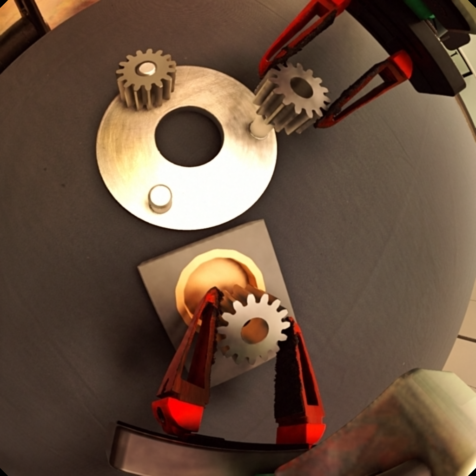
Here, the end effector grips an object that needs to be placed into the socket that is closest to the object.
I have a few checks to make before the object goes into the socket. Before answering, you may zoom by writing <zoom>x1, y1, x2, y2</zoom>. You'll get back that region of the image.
<zoom>110, 220, 320, 430</zoom>
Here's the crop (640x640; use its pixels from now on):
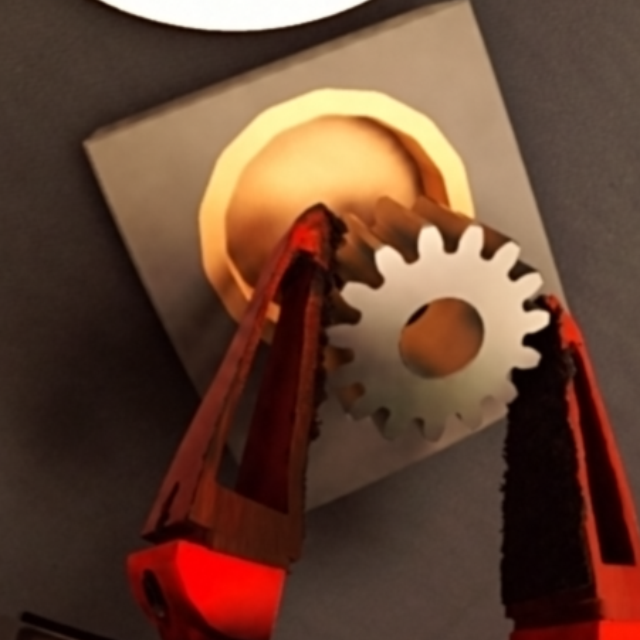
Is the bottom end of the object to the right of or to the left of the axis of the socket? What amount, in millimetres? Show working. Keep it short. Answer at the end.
Leading end at x=397, y=294, socket at x=342, y=230
Gap along the axis ≈ 2.4 mm
Pushed straight in, it lands at x=393, y=290
Its miss has a component of 50.7 px right
Scale that way ≈ 4.76 px/mm
Offset = 50.7 / 4.76 = 10.7 mm
So: right, 10.7 mm
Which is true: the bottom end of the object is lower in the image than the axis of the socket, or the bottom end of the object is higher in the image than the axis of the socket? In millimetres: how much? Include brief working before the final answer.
Leading end at x=397, y=294, socket at x=342, y=230
Gap along the axis ≈ 2.4 mm
Pushed straight in, it lands at x=393, y=290
Its miss has a component of 64.3 px toward the bottom of the picture
Scale that way ≈ 4.65 px/mm
Offset = 64.3 / 4.65 = 13.8 mm
So: lower, 13.8 mm
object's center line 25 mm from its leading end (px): x=442, y=339
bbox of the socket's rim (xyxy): [224, 114, 450, 339]
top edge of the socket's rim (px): x=341, y=112
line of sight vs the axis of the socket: 19°
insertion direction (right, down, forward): [-0.30, 0.01, 0.95]
